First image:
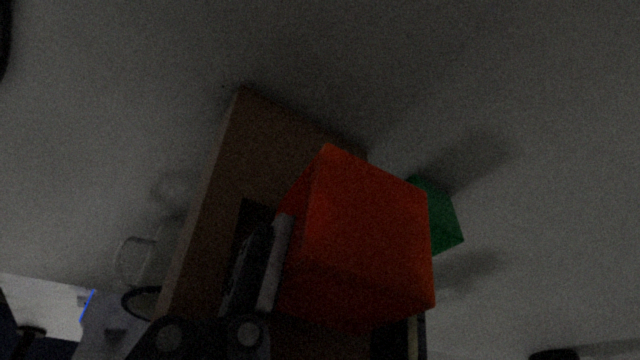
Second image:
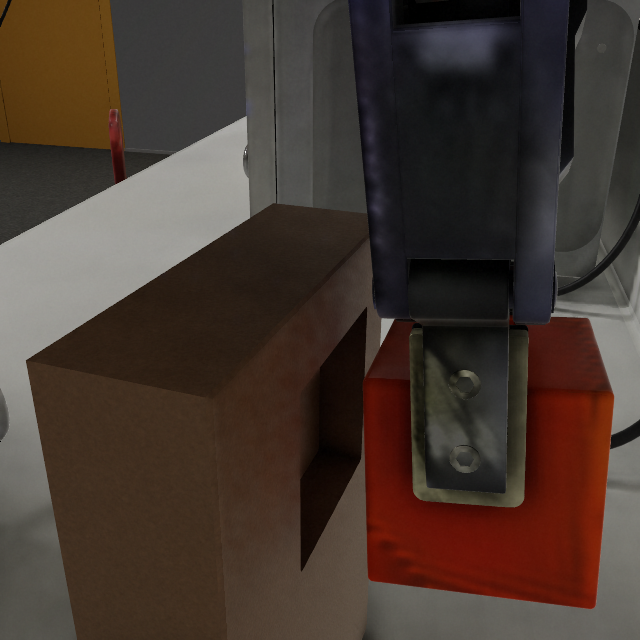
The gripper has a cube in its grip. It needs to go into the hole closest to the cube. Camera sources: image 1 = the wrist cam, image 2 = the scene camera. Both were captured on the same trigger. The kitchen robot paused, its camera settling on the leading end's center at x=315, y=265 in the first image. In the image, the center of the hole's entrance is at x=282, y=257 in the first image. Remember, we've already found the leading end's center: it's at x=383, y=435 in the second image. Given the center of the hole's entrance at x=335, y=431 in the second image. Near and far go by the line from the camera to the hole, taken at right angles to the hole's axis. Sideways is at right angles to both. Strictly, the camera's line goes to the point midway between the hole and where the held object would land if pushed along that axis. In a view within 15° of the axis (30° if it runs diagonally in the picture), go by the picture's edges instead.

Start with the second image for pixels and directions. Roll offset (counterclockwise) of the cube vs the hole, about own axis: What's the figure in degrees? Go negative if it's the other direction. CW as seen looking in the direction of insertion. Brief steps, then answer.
Across its leading end, its midline runs from x=381, y=340 to x=384, y=522
Matched to the hole, that would run from x=379, y=344 to x=386, y=516
So it's rolled about 6° clockwise
So: -6

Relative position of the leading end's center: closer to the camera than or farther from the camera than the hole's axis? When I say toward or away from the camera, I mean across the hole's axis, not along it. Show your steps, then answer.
The second image: leading end at x=383, y=435, hole at x=335, y=431
The first image: leading end at x=315, y=265, hole at x=282, y=257
Let g be the gap along the axis, d the offset away from the second image's camera, and s the offset downward in the second image
s ≈ -1.7 mm
In the second image it looks 11.7 mm out along the axis: 0.97 g + 0.26 d = 11.7
In the first image it looks 12.6 mm across the axis (down is positive): -1.0 d - 0.06 s = 12.6
Solving: g = 15.4 mm, d = -12.5 mm
So: Closer

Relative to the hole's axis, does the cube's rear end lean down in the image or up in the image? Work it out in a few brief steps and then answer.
Leading end at x=383, y=435
30 mm back along its center line: x=507, y=444
If it were straight, that would be at x=506, y=460
The difference has a component of 16.1 px up in the image
At about 4.26 px/mm, that's 16.1 / 4.26 = 3.8 mm
Its rear end leans asin(3.8 / 30) = 7° that way, so its leading end points down in the image
So: Up

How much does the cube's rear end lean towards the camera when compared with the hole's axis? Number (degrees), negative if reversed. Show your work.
If it were straight, the cube would be seen about 79° from end-on
It's seen about 81° from end-on
Its rear end leans 81 - 79 = 2° farther from the camera, so its leading end points closer to the camera
So: -2
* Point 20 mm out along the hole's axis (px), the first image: x=303, y=239
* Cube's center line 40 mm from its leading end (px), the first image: x=363, y=228
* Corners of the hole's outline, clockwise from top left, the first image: x=242, y=196, x=326, y=229, x=326, y=324, x=220, y=296
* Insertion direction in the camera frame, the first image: [-0.56, 0.56, 0.62]
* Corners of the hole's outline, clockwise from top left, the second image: x=367, y=305, x=361, y=459, x=300, y=574, x=300, y=393
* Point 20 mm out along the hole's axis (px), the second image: x=407, y=447
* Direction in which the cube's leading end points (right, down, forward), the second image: [-0.97, -0.04, 0.25]
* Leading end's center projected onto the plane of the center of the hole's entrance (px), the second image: x=324, y=423
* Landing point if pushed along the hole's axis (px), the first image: x=297, y=278
